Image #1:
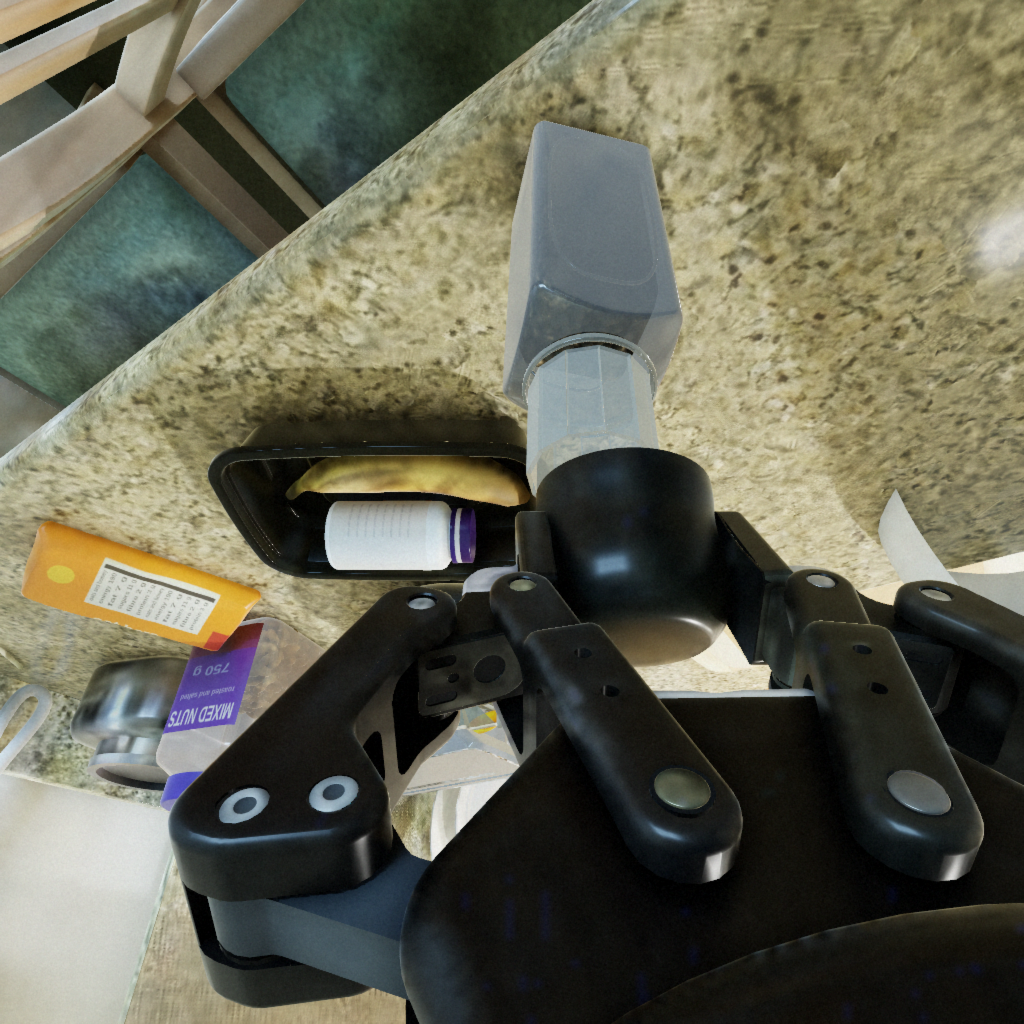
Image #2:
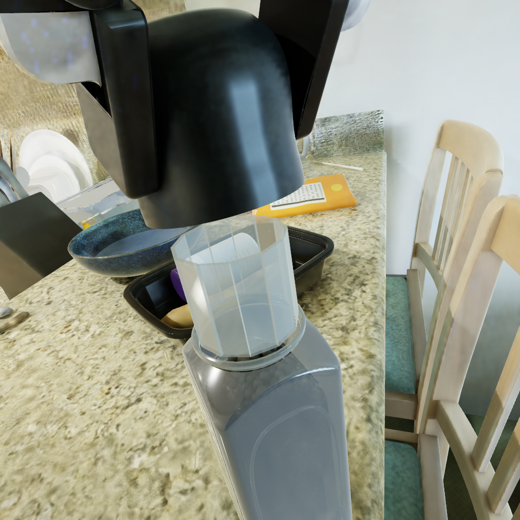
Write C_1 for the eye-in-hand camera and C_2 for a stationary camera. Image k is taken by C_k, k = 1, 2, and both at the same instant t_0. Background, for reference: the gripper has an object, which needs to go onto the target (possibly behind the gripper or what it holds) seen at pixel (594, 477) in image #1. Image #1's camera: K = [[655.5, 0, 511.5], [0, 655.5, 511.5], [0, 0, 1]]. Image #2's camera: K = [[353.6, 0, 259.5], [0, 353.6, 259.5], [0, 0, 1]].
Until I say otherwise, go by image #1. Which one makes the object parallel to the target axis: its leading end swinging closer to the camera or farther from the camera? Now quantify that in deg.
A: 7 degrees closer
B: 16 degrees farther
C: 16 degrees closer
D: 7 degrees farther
D

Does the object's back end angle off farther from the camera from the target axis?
yes

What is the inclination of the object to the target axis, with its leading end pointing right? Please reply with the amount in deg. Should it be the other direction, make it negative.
1

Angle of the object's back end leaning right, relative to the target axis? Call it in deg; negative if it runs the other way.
-1

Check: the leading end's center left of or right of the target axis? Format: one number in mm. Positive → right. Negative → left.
7

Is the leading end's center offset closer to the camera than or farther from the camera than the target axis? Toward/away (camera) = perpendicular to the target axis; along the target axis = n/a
closer

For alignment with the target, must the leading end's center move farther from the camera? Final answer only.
yes
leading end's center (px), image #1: (622, 497)
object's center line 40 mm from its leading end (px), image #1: (632, 641)
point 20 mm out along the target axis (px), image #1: (597, 531)
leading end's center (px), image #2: (225, 198)
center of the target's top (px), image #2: (228, 237)
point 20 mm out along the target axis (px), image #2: (216, 180)
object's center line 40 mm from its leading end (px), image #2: (180, 42)
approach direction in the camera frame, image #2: [0.16, 0.88, 0.45]
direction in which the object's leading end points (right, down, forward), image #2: [0.24, 0.90, 0.36]
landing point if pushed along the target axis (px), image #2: (236, 252)
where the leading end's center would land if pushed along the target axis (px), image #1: (617, 448)

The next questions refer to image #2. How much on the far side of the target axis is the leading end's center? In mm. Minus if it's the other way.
-14
